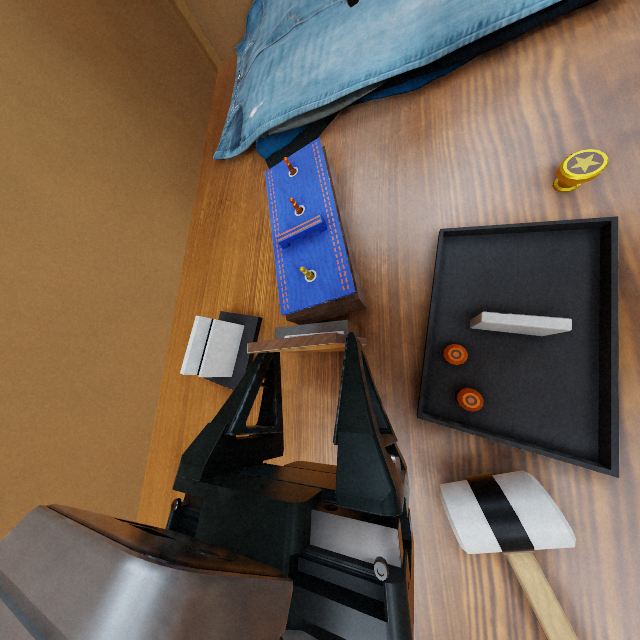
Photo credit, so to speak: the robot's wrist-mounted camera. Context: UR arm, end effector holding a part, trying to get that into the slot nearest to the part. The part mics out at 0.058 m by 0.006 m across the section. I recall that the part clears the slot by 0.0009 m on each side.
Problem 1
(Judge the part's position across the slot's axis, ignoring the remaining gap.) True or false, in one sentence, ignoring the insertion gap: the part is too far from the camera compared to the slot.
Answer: False, it is not too far from the camera.
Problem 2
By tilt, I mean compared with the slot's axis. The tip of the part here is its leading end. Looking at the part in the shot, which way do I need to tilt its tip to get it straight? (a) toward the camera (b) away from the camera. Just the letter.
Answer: a
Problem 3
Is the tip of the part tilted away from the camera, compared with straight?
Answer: Yes
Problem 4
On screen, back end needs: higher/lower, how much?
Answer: Higher, 4°
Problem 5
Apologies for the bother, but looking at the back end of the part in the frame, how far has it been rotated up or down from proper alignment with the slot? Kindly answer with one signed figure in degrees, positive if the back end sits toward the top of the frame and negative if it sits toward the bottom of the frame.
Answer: -4°
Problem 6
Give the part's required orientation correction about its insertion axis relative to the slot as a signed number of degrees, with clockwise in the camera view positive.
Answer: 2°
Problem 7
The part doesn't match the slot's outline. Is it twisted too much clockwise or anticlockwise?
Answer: anticlockwise
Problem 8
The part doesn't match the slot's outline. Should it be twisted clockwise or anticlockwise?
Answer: clockwise
